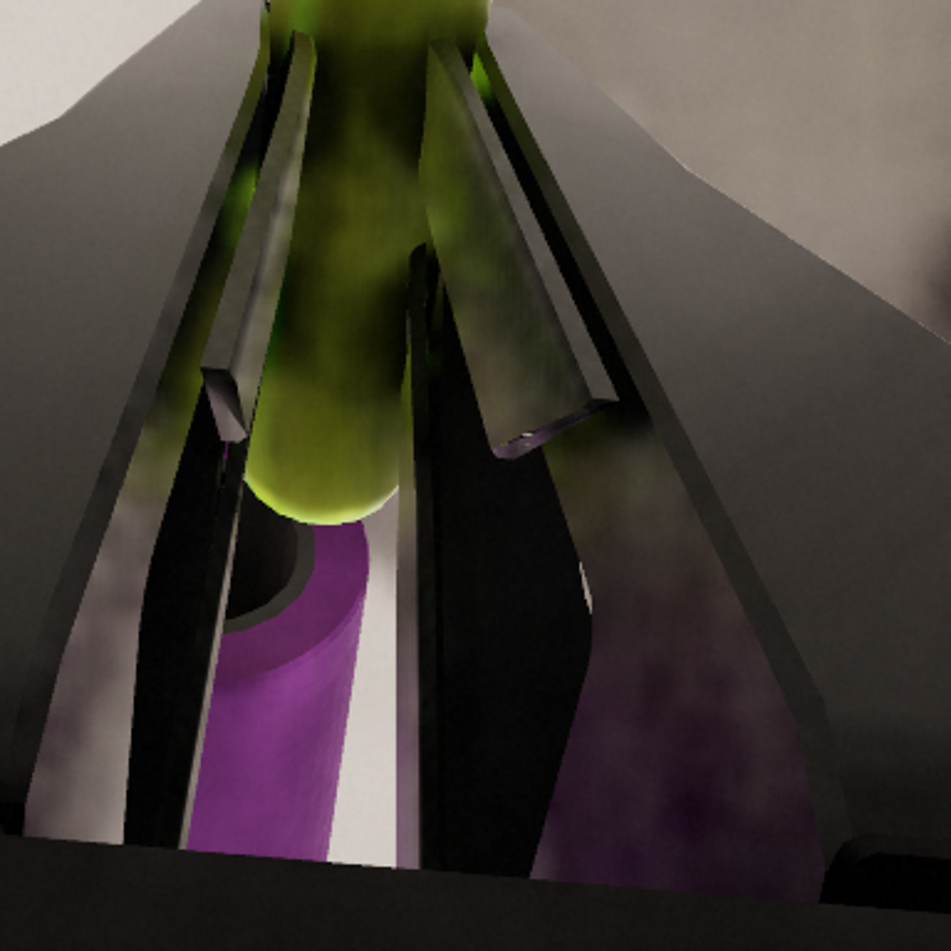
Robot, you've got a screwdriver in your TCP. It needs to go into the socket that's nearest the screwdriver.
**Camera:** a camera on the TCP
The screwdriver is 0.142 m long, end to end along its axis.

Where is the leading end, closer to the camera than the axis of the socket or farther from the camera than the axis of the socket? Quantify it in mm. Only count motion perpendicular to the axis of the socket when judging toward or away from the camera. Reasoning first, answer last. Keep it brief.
Leading end at (319,487), socket at (192,542)
Gap along the axis ≈ 18.1 mm
Pushed straight in, it lands at (296,674)
Its miss has a component of 123.5 px closer to the camera
Scale that way ≈ 10.29 px/mm
Offset = 123.5 / 10.29 = 12.0 mm
=> Closer, 12.0 mm
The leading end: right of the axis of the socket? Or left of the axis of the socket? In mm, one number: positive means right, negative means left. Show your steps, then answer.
Leading end at (319,487), socket at (192,542)
Gap along the axis ≈ 18.1 mm
Pushed straight in, it lands at (296,674)
Its miss has a component of 117.2 px right
Scale that way ≈ 13.39 px/mm
Offset = 117.2 / 13.39 = 8.8 mm
=> +8.8
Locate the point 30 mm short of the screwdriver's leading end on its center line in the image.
(365,114)
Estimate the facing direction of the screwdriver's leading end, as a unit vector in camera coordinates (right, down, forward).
[-0.12, 0.87, 0.48]
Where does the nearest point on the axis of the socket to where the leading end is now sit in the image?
(207,360)
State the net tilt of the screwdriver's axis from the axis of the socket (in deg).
0°
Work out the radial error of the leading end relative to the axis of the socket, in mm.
14.9 mm
